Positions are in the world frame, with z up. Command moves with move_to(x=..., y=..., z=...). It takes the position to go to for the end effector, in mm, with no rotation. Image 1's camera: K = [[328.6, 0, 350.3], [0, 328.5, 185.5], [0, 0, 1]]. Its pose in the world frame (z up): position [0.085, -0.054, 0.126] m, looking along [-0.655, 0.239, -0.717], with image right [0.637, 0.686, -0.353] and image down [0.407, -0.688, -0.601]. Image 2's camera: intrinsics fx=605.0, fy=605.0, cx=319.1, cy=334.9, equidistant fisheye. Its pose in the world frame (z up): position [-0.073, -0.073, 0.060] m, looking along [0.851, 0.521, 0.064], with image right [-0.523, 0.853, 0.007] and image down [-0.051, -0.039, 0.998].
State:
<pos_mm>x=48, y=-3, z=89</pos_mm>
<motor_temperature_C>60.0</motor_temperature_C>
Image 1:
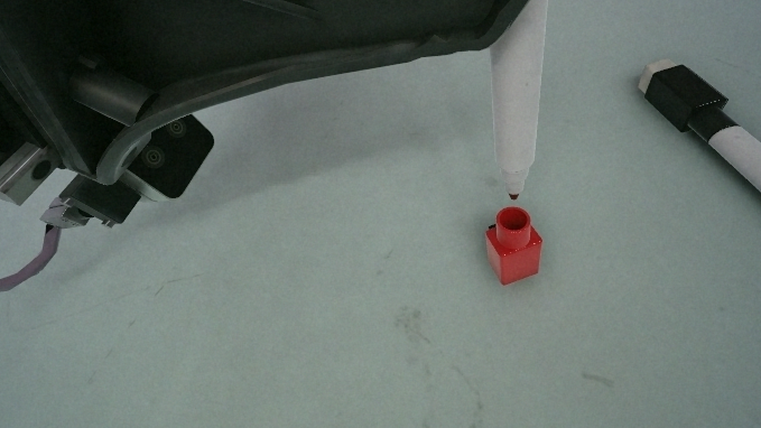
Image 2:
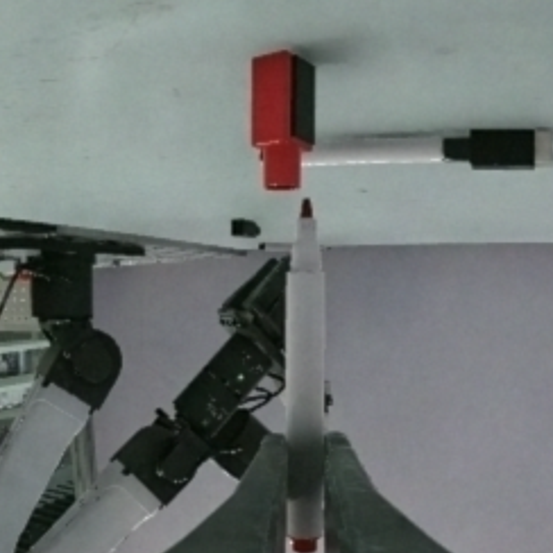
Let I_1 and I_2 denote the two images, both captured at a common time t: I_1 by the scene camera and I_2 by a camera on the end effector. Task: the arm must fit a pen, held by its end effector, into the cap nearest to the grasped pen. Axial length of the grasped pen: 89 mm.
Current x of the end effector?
48 mm

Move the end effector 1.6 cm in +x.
move_to(x=64, y=-3, z=89)
